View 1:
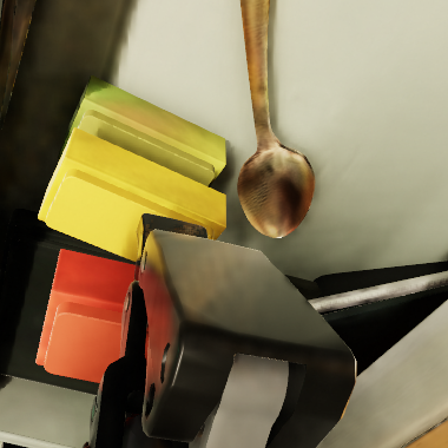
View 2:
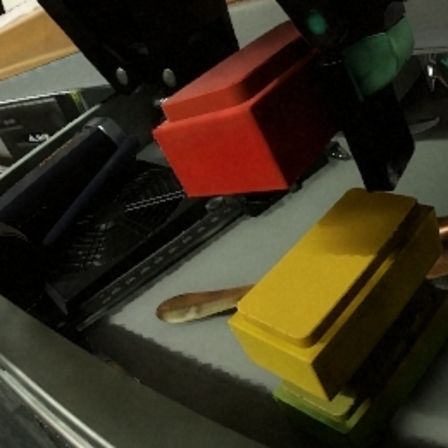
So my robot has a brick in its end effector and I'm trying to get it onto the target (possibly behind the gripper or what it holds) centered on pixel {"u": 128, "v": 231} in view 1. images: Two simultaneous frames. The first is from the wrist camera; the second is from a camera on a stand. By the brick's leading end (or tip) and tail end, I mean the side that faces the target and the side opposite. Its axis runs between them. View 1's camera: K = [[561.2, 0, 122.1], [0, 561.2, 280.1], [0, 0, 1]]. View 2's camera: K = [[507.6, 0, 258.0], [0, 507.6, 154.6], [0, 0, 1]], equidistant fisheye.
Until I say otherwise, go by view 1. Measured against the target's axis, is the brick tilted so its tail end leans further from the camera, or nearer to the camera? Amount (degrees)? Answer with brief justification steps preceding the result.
Leading end at [149, 307]
10 mm back along its center line: [149, 329]
If it were straight, that would be at [146, 332]
The difference has a component of 2.4 px nearer to the camera
At about 1.96 px/mm, that's 2.4 / 1.96 = 1.2 mm
Its tail end leans asin(1.2 / 10) = 7° that way, so its leading end points further from the camera
So: 7° nearer
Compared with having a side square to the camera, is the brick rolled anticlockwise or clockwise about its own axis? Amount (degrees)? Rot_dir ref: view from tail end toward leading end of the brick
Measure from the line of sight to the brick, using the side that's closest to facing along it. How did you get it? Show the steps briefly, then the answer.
Across its leading end, its midline runs from [52, 286] to [242, 327]
Square to the camera, that would run from [51, 305] to [249, 309]
So it's rolled about 15° clockwise
So: 15° clockwise
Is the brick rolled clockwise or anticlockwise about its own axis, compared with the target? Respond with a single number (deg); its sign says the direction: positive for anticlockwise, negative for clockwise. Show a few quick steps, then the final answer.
Across its leading end, its midline runs from [52, 286] to [242, 327]
Matched to the target, that would run from [56, 273] to [234, 338]
So it's rolled about 11° anticlockwise
So: 11
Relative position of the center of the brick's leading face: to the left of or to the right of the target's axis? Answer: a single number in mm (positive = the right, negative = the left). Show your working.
Leading end at [149, 307], target at [128, 231]
Gap along the axis ≈ 35.2 mm
Pushed straight on, it lands at [157, 232]
Its miss has a component of 28.9 px to the right
Scale that way ≈ 2.75 px/mm
Offset = 28.9 / 2.75 = 10.5 mm
So: 10.5
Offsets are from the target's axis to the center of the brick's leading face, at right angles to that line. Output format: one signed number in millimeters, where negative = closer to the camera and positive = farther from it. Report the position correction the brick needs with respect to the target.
1.5
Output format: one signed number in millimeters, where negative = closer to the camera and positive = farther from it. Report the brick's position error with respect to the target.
-1.5
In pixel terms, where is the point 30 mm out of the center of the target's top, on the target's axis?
[118, 293]
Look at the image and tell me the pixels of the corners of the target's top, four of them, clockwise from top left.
[66, 173], [218, 237], [181, 281], [41, 225]
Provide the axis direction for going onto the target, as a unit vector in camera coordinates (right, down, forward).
[0.12, -0.74, 0.67]
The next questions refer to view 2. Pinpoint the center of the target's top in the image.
[331, 251]
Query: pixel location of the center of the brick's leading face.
[301, 126]
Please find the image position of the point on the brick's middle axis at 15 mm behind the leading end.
[278, 75]
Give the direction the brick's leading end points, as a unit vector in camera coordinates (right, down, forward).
[0.42, 0.85, 0.32]
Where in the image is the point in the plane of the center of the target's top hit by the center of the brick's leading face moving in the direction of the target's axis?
[337, 227]
